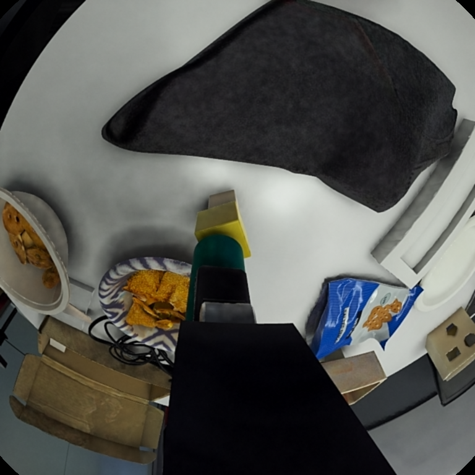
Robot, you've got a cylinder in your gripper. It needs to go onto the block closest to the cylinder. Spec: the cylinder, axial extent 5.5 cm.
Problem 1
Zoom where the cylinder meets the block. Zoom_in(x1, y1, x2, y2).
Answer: zoom_in(140, 180, 270, 310)
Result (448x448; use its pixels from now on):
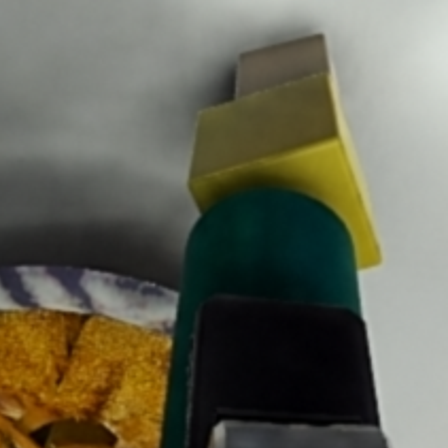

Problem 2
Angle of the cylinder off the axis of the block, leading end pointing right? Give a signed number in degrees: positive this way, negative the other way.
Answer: -1

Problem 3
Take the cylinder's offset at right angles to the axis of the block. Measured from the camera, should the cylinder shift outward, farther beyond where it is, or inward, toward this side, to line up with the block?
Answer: Inward

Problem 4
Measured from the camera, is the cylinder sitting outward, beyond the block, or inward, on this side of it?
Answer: Outward

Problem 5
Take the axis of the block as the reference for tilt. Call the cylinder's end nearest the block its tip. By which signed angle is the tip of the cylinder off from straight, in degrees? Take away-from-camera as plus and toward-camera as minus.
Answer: -4°

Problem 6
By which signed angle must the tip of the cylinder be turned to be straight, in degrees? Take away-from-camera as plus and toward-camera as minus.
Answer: +4°

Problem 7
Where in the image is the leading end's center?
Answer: (270, 256)

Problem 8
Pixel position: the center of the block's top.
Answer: (287, 227)

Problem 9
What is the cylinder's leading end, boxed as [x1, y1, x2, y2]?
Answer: [186, 185, 354, 316]

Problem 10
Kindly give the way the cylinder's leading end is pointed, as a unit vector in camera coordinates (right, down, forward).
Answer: [-0.08, -0.59, 0.81]

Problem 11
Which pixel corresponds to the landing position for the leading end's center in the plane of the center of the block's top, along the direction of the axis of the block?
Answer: (270, 233)

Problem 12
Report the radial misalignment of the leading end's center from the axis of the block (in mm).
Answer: 4 mm
